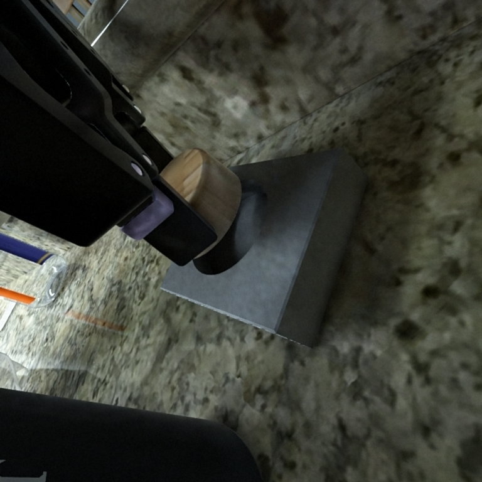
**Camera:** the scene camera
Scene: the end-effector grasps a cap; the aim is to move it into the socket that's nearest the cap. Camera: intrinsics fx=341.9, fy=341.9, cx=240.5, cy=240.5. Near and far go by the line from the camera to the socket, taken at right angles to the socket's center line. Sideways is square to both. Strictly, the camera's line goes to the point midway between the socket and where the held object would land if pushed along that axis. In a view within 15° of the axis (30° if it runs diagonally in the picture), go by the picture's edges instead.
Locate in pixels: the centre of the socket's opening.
(226, 225)
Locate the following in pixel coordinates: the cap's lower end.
(206, 214)
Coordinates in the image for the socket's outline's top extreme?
(254, 180)
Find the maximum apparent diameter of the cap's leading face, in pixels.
99
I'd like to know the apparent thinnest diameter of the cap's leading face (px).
49
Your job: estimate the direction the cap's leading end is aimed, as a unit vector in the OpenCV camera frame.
[0.69, 0.43, 0.59]
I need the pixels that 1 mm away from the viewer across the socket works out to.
1.1
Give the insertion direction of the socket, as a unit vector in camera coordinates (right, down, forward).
[0.68, 0.42, 0.59]
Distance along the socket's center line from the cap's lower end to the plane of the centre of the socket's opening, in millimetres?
9.9 mm
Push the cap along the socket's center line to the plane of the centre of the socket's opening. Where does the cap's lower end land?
(220, 223)
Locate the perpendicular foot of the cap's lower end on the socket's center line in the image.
(211, 216)
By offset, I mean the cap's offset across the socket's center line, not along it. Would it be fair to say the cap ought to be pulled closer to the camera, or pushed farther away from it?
pulled
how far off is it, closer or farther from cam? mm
farther, 5.3 mm
